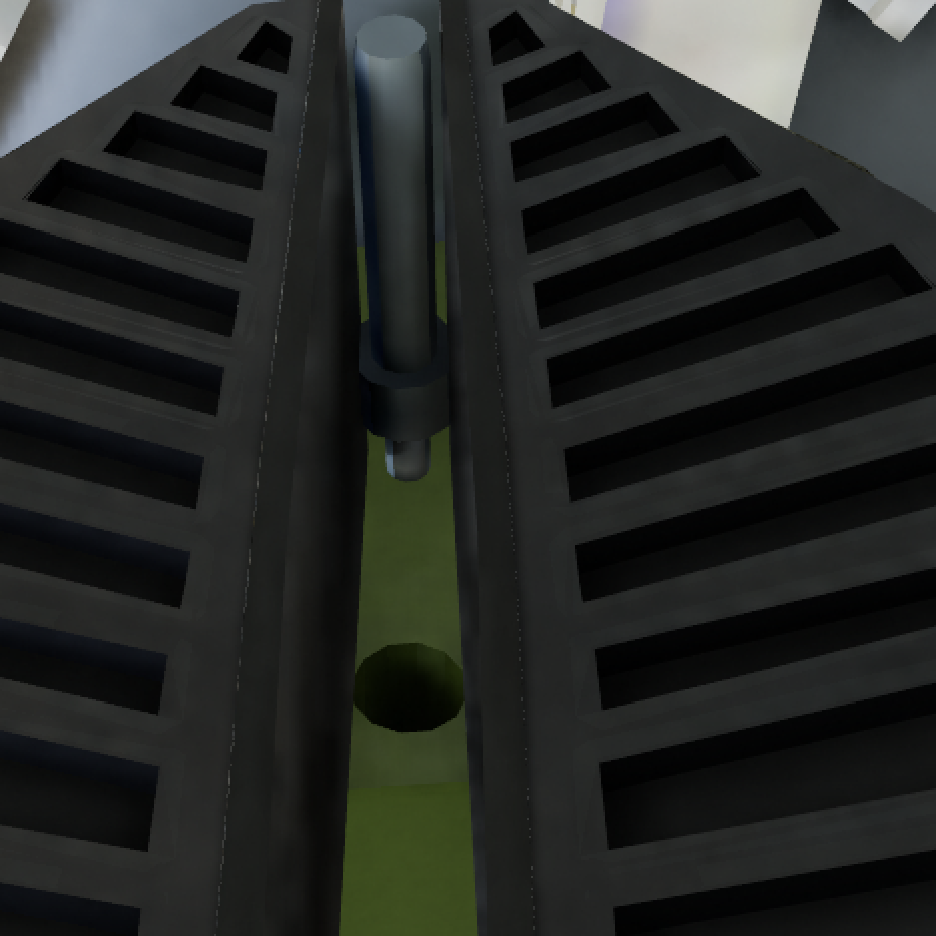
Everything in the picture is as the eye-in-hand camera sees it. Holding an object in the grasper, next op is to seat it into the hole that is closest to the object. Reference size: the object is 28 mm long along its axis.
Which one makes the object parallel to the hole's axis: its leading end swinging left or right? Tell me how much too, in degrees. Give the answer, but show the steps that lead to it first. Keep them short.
Leading end at (408, 463)
20 mm back along its center line: (399, 180)
If it were straight, that would be at (408, 142)
The difference has a component of 8.9 px left
At about 20.77 px/mm, that's 8.9 / 20.77 = 0.4 mm
Its tail end leans asin(0.4 / 20) = 1° that way, so its leading end points right
Final answer: 1° left

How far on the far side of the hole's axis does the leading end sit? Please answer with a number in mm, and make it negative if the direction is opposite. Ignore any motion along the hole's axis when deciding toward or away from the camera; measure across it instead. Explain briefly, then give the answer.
Leading end at (408, 463), hole at (409, 686)
Gap along the axis ≈ 23.8 mm
Pushed straight in, it lands at (407, 761)
Its miss has a component of 74.9 px closer to the camera
Scale that way ≈ 11.53 px/mm
Offset = 74.9 / 11.53 = 6.5 mm
Final answer: -6.5

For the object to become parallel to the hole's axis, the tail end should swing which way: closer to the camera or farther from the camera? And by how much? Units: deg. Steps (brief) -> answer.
If it were straight, the object would be seen about 52° from end-on
It's seen about 42° from end-on
Its tail end leans 52 - 42 = 10° closer to the camera, so its leading end points farther from the camera
Final answer: 10° farther
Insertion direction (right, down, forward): [0.03, 0.82, 0.57]
